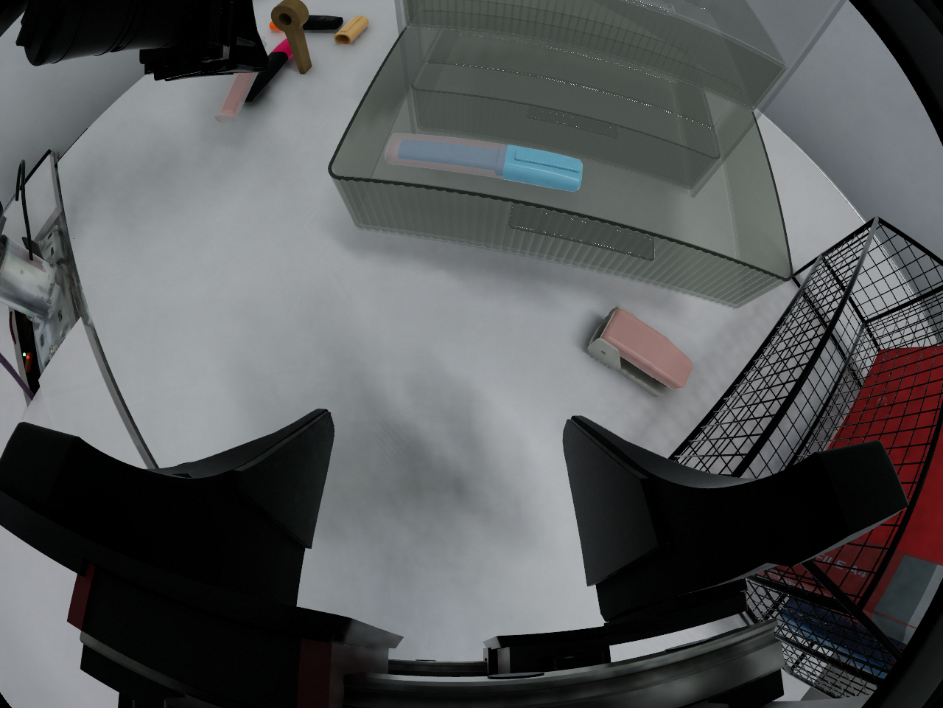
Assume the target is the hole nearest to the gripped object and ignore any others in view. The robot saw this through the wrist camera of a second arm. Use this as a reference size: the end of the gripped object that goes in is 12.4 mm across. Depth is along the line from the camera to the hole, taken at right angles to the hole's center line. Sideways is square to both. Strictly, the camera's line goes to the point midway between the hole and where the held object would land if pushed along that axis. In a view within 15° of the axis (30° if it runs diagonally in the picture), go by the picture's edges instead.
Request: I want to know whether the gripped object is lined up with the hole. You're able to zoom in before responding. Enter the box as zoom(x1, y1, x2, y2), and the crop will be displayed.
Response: zoom(220, 0, 320, 100)
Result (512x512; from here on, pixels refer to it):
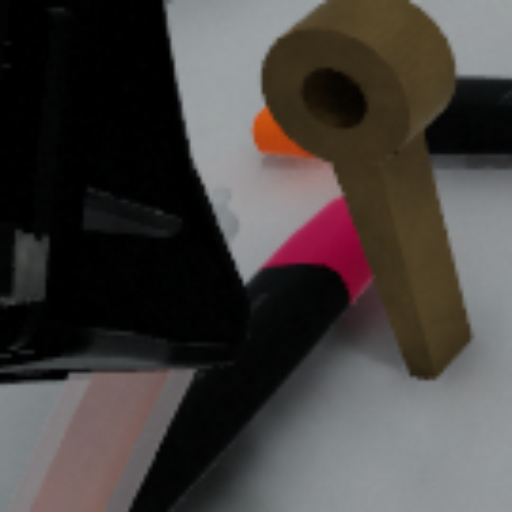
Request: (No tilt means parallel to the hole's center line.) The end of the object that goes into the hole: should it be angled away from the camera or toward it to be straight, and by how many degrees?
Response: Away from the camera, 3°
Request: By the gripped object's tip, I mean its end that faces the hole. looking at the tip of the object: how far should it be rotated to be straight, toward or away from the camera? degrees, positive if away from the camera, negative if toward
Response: +3°
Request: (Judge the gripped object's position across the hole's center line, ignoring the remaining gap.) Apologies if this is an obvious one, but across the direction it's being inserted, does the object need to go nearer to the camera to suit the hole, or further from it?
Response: further
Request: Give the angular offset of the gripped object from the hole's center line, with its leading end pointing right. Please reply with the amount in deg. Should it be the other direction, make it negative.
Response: -16
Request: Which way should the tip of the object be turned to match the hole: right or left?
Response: Right
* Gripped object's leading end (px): [224, 188]
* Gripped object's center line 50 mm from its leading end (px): [110, 408]
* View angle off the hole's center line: 48°
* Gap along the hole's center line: 34.5 mm
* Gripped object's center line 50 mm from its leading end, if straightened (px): [50, 361]
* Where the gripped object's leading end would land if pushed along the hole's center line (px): [336, 88]
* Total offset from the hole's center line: 2.9 mm
